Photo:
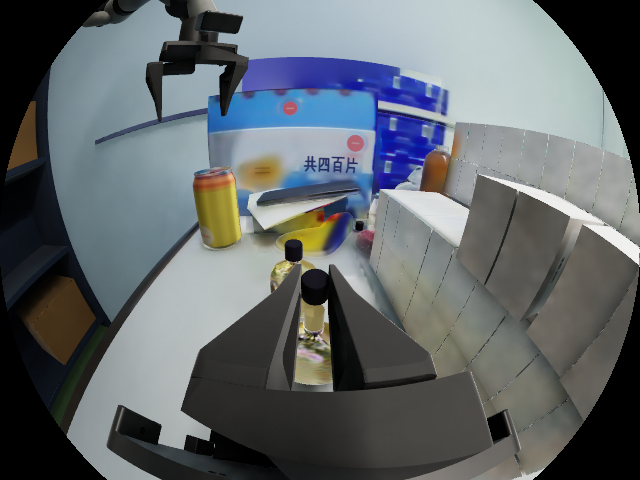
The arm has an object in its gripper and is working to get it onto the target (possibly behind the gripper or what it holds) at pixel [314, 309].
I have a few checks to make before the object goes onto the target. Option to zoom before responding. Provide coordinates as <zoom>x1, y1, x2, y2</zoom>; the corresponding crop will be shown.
<zoom>260, 240, 360, 340</zoom>
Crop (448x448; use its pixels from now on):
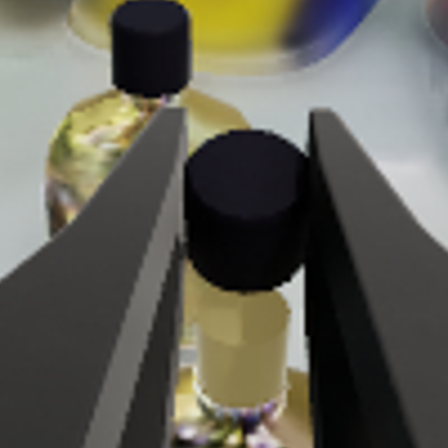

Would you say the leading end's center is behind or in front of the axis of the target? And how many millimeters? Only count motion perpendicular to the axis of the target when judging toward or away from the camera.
6 mm behind

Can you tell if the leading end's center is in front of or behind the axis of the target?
Behind

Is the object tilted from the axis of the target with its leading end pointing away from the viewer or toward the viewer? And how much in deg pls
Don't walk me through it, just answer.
12° away

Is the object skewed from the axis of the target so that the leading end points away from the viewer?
Yes

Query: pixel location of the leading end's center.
(246, 245)

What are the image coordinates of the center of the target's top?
(242, 311)

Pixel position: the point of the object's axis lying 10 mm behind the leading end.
(248, 193)

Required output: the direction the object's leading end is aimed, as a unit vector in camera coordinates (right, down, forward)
[-0.03, 0.77, 0.64]

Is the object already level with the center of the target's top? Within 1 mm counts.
No

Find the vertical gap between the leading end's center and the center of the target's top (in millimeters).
5

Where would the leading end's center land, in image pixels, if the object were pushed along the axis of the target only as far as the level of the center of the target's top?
(246, 276)

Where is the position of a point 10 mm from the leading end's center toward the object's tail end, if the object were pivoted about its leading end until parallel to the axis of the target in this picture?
(248, 180)

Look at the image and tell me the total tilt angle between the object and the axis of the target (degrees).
12
